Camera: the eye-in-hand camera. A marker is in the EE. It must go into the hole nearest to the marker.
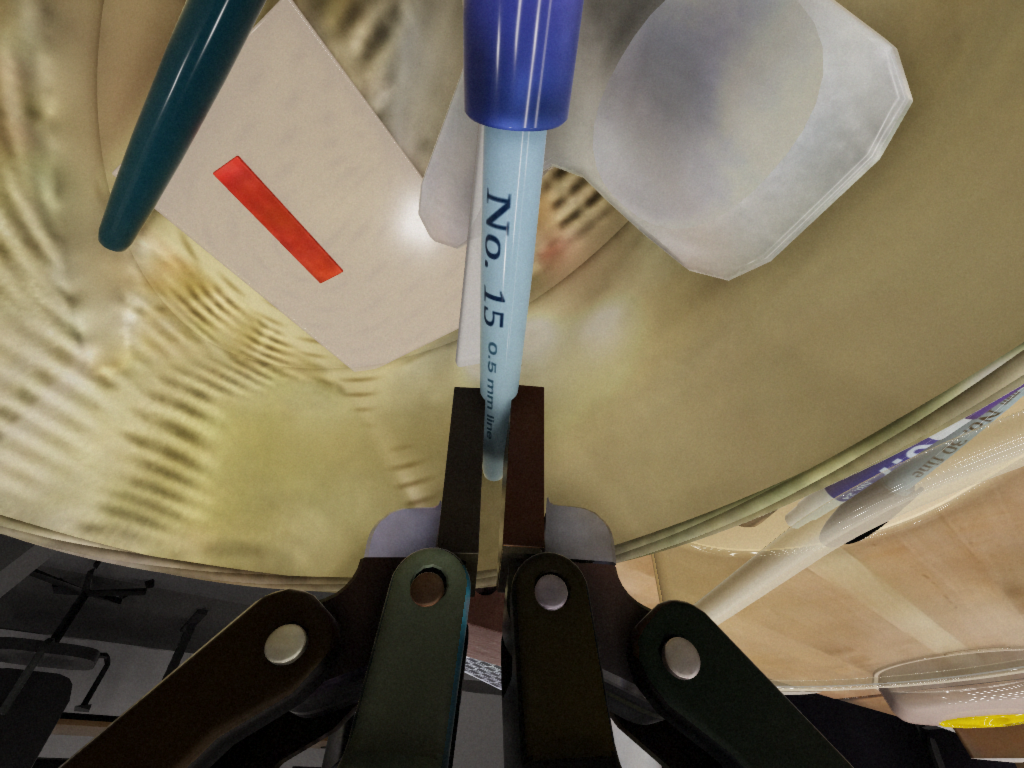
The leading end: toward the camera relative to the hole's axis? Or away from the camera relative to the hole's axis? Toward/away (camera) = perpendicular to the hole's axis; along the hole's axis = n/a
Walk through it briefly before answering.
Leading end at x=493, y=473, hole at x=485, y=581
Gap along the axis ≈ 73.5 mm
Pushed straight in, it lands at x=484, y=574
Its miss has a component of 6.3 px away from the camera
Scale that way ≈ 2.67 px/mm
Offset = 6.3 / 2.67 = 2.4 mm
=> Away
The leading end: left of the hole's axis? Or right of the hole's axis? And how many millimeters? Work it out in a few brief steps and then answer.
Leading end at x=493, y=473, hole at x=485, y=581
Gap along the axis ≈ 73.5 mm
Pushed straight in, it lands at x=484, y=574
Its miss has a component of 1.5 px left
Scale that way ≈ 2.6 px/mm
Offset = 1.5 / 2.6 = 0.6 mm
=> Left, 0.6 mm
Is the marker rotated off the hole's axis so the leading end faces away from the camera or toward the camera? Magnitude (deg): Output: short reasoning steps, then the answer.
If it were straight, the marker would be seen about 32° from end-on
It's seen about 34° from end-on
Its rear end leans 34 - 32 = 2° away from the camera, so its leading end points toward the camera
=> Toward, 2°
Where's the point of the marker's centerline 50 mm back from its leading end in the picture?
x=504, y=323
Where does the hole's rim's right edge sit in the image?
x=499, y=582
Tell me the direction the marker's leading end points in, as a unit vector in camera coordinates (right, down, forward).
[-0.07, 0.70, 0.71]
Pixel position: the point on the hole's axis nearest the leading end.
x=495, y=481
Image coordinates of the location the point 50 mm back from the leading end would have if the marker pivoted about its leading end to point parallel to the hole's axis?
x=506, y=329
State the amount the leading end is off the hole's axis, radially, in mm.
2.4 mm
